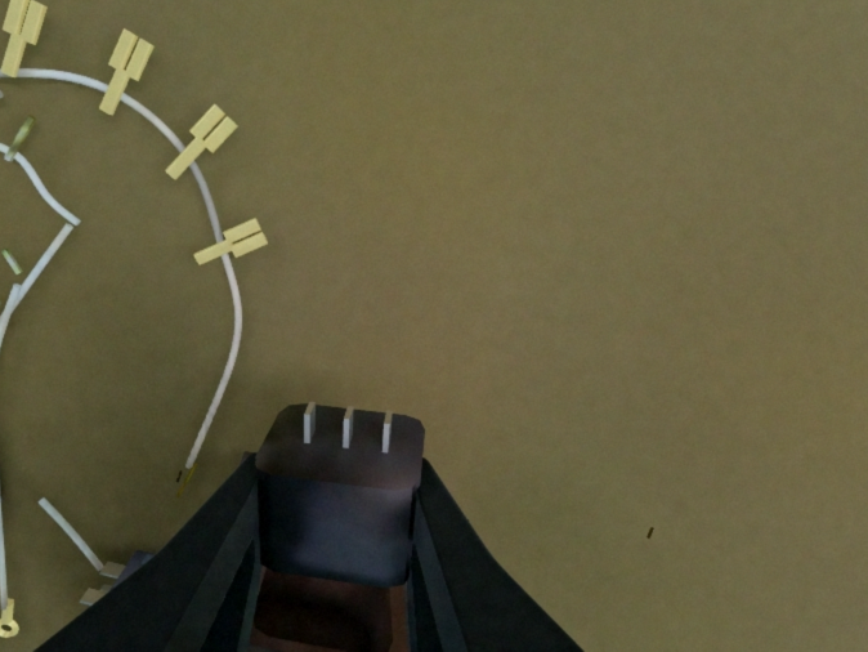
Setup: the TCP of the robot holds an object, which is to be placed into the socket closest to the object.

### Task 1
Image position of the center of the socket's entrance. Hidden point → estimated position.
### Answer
(325, 598)
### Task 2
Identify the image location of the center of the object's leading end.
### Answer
(341, 533)
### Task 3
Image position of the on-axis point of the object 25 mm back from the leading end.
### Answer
(345, 424)
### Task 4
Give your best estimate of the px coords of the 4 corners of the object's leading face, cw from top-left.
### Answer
(286, 486), (418, 503), (410, 591), (251, 568)
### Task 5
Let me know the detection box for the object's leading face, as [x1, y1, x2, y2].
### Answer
[251, 486, 418, 591]
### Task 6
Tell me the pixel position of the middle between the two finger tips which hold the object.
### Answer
(338, 479)
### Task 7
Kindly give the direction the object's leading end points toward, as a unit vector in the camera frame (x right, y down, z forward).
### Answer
[-0.05, 0.93, 0.35]
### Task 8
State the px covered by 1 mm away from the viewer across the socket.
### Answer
3.6
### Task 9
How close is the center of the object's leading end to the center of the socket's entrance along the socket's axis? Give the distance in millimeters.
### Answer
27.3 mm
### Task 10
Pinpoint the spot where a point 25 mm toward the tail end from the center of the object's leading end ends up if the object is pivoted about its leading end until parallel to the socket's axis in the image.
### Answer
(379, 422)
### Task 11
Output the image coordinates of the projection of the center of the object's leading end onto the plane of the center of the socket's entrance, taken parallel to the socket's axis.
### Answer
(306, 640)
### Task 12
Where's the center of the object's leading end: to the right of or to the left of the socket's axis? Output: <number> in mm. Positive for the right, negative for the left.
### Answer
-1.1
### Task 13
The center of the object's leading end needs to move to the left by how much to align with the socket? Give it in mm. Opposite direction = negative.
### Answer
-1.1
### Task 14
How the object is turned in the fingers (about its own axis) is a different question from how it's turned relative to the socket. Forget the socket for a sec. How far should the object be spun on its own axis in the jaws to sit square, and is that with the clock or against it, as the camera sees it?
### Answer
9 degrees against the clock
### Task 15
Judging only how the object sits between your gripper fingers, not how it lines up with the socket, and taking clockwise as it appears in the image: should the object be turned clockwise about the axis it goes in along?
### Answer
No
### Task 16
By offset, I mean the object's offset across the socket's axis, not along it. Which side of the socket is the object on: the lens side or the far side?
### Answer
the lens side
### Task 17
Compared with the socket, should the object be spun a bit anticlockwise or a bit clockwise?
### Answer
anticlockwise
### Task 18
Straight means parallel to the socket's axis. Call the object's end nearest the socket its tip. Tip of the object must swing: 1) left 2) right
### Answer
1
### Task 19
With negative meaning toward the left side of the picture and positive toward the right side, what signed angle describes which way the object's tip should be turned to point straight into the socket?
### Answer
-13°
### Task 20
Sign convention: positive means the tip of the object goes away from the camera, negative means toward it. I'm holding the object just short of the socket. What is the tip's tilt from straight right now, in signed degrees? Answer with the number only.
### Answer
8
